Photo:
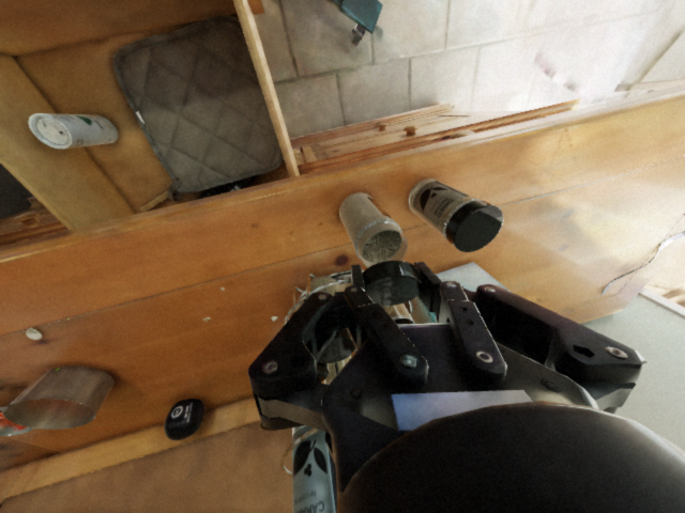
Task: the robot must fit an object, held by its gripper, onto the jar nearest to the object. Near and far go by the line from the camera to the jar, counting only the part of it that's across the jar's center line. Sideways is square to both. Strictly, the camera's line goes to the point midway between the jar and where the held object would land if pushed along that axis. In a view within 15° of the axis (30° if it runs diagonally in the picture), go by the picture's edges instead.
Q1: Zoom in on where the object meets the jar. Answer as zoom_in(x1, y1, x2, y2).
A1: zoom_in(300, 210, 430, 340)
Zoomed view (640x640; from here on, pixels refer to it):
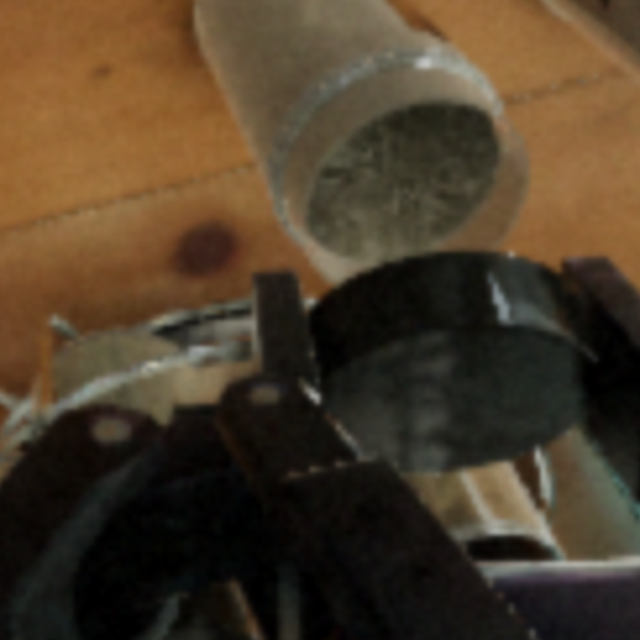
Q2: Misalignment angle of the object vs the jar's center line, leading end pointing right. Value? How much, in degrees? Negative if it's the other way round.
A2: +17
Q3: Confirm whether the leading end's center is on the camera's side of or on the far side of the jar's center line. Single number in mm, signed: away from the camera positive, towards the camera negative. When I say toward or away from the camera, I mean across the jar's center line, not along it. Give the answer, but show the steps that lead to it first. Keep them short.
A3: Leading end at (436, 336), jar at (416, 203)
Gap along the axis ≈ 20.7 mm
Pushed straight on, it lands at (390, 260)
Its miss has a component of 34.8 px away from the camera
Scale that way ≈ 4.55 px/mm
Offset = 34.8 / 4.55 = 7.6 mm
Answer: +7.6
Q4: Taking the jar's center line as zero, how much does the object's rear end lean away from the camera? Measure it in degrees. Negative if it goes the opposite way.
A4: +10
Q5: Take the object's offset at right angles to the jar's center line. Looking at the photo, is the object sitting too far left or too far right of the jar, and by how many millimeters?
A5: Too far left, 8.6 mm
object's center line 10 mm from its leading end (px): (446, 393)
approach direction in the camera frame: [-0.20, -0.55, 0.81]
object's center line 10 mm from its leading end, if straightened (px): (461, 379)
